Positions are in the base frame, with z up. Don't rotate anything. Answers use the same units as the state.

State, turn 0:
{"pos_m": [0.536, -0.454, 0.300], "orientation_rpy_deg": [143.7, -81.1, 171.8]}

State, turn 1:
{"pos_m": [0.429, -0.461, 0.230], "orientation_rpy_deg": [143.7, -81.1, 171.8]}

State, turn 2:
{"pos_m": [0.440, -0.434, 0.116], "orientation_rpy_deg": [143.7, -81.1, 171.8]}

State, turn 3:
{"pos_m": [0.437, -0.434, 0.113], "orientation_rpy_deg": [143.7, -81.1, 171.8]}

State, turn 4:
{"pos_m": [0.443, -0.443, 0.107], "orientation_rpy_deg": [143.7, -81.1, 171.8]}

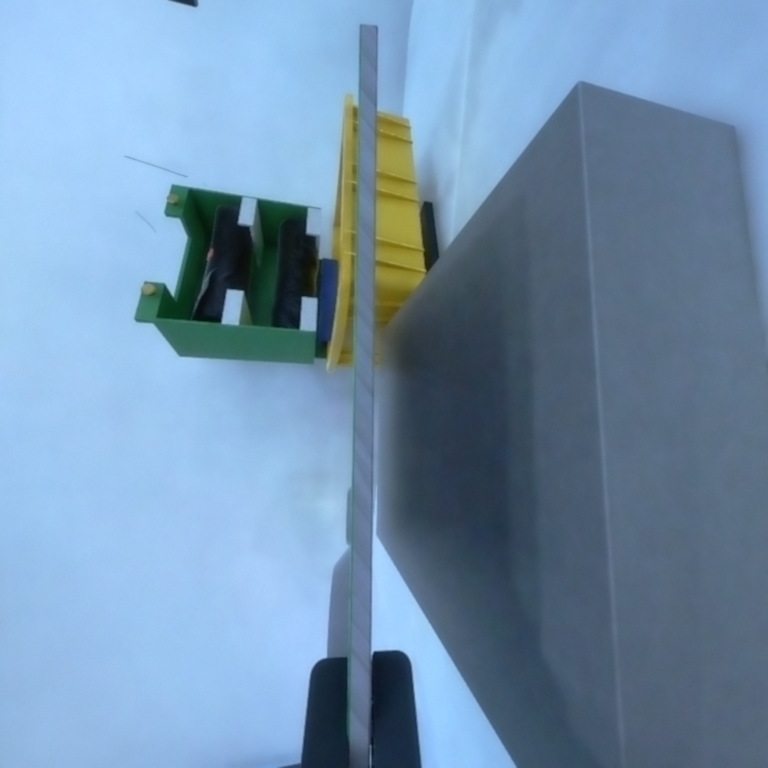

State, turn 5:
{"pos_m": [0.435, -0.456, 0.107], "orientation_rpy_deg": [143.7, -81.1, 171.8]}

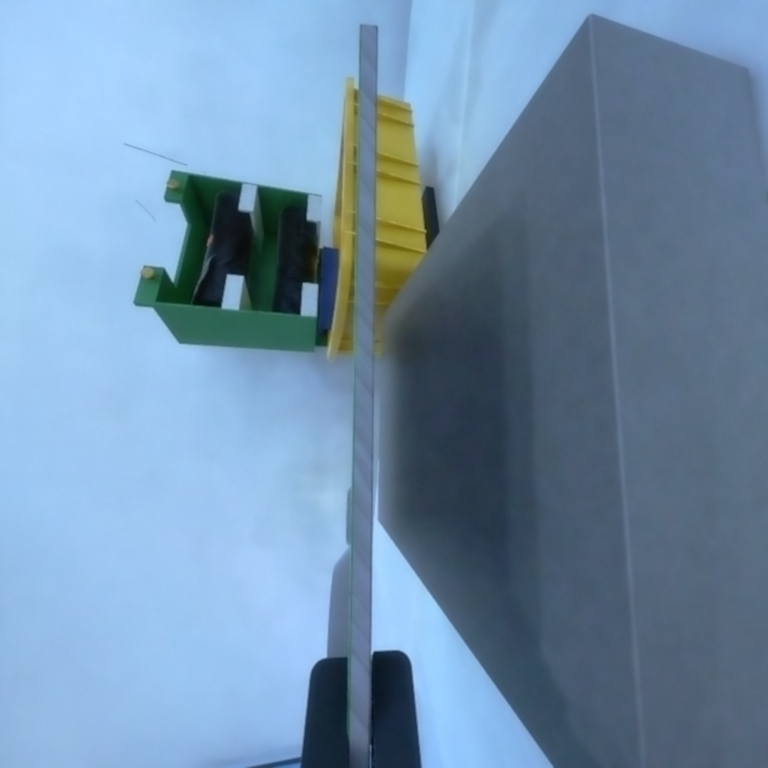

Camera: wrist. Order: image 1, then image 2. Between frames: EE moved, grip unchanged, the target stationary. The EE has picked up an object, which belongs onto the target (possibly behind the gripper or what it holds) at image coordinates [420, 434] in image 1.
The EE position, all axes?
[0.435, -0.456, 0.107]
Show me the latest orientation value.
[143.7, -81.1, 171.8]
